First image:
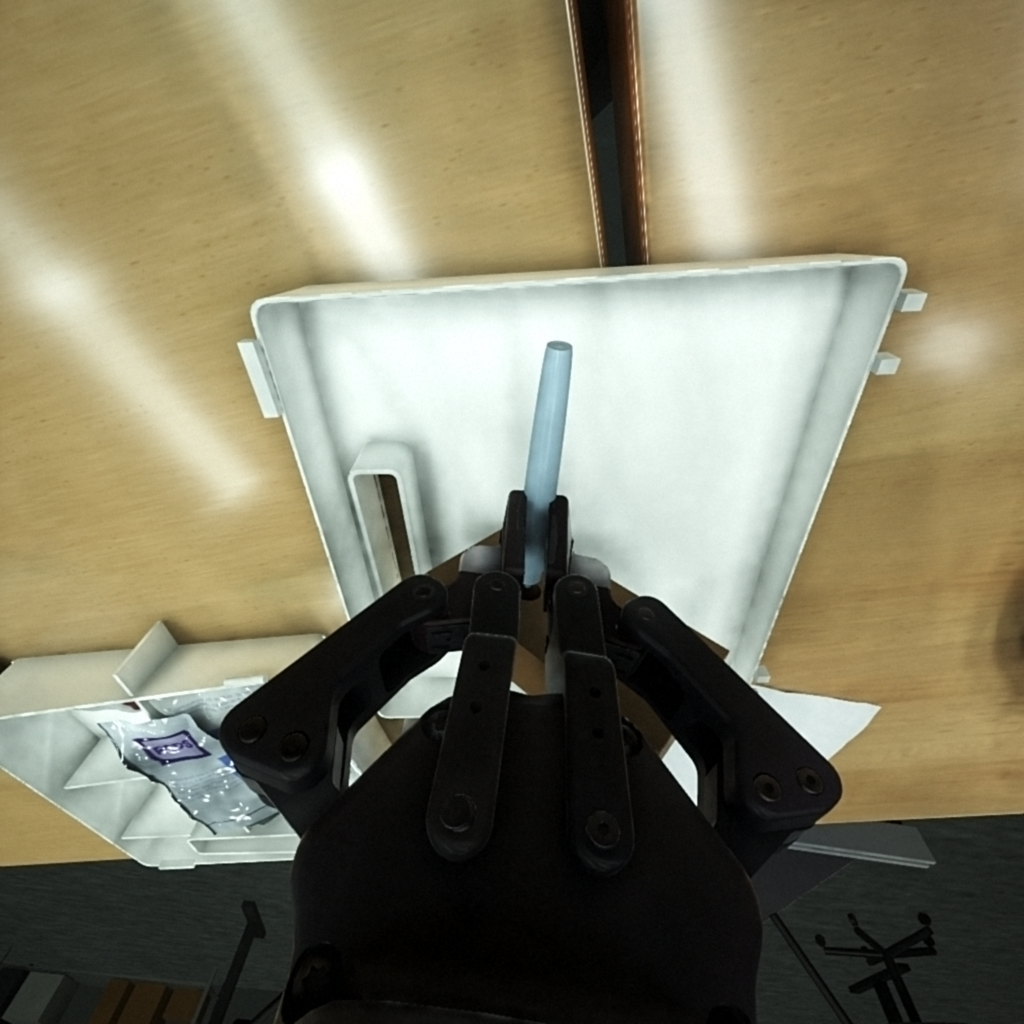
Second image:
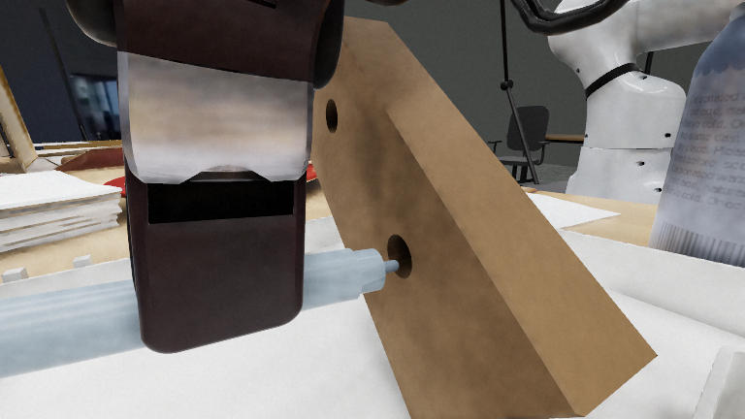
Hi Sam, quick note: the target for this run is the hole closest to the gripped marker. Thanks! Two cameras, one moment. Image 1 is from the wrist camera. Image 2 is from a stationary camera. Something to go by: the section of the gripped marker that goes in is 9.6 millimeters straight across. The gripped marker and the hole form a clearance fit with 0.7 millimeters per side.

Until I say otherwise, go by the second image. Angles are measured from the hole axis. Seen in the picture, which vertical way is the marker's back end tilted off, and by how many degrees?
Up, 5°
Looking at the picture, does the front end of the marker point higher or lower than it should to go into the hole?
lower
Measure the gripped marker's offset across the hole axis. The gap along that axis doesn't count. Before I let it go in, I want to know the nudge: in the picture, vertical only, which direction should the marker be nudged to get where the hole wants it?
Up
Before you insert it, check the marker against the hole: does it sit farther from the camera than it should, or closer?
Farther
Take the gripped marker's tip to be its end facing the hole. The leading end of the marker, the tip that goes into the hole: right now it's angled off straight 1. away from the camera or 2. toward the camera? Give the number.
1
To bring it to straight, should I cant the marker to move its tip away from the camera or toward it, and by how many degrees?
Tip toward the camera, 4°
